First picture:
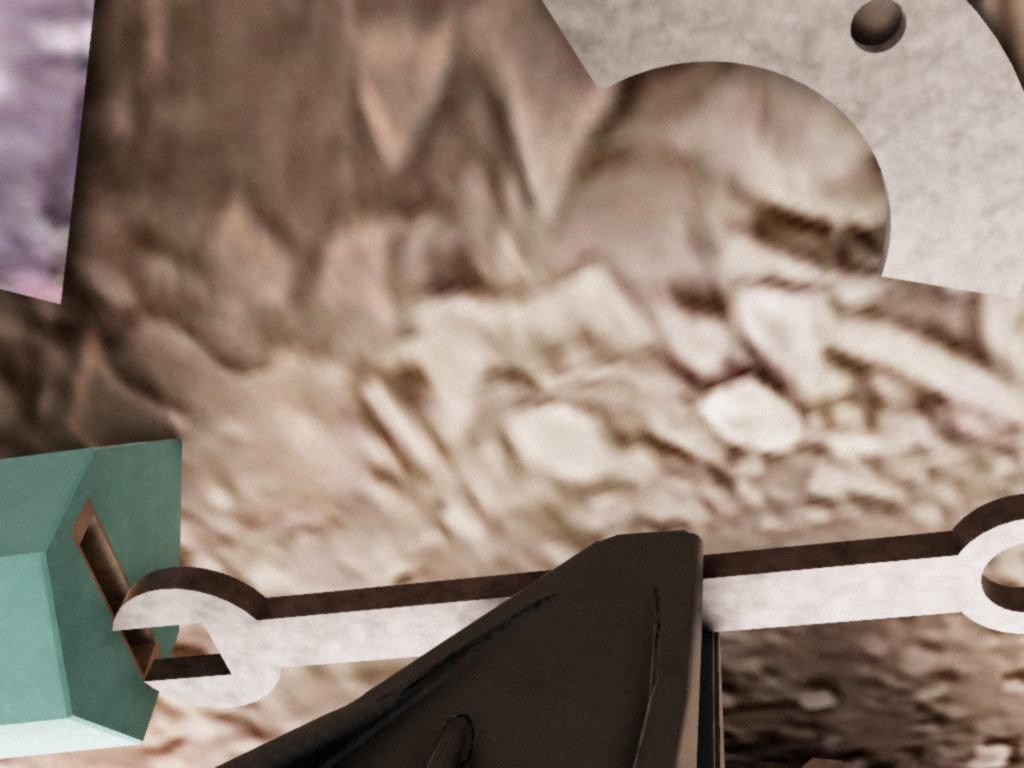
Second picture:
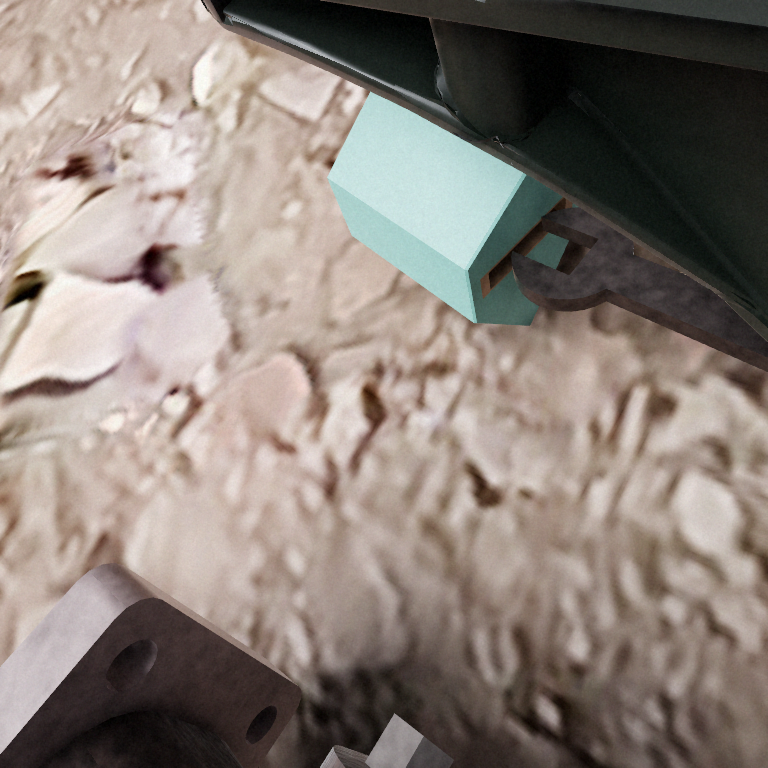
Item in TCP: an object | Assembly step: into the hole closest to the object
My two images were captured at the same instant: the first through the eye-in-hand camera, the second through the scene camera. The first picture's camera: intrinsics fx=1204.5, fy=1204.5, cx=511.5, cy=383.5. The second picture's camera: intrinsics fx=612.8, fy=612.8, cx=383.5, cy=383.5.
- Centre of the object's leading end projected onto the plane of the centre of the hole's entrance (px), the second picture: [517, 233]

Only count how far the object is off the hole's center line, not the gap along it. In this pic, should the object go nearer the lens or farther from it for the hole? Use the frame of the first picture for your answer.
Farther
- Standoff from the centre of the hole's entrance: 3 mm
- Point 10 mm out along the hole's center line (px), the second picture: [565, 265]
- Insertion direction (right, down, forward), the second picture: [-0.68, -0.58, 0.45]
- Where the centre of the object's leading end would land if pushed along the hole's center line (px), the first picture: [114, 647]

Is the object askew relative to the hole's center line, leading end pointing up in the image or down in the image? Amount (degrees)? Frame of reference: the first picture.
Up, 1°

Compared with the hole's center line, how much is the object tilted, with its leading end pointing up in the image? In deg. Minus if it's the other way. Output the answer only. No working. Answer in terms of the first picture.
1

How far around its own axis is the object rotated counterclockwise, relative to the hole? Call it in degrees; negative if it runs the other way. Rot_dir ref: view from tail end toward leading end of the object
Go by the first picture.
0
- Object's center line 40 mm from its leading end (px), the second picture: [720, 319]
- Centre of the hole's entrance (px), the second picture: [528, 242]
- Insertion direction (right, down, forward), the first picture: [-0.99, 0.13, 0.10]
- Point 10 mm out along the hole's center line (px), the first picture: [188, 588]
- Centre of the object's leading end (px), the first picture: [134, 645]
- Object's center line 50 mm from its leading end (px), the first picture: [485, 613]
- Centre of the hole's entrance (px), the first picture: [119, 596]
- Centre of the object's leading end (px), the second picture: [527, 240]

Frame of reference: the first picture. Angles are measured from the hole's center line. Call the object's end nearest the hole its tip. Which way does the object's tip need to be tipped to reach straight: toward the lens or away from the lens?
Toward the lens, by 8°.

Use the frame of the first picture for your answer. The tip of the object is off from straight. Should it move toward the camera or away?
toward

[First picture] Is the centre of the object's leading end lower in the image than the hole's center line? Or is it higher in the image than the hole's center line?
Lower

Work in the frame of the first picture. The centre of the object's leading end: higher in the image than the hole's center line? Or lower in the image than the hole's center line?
Lower
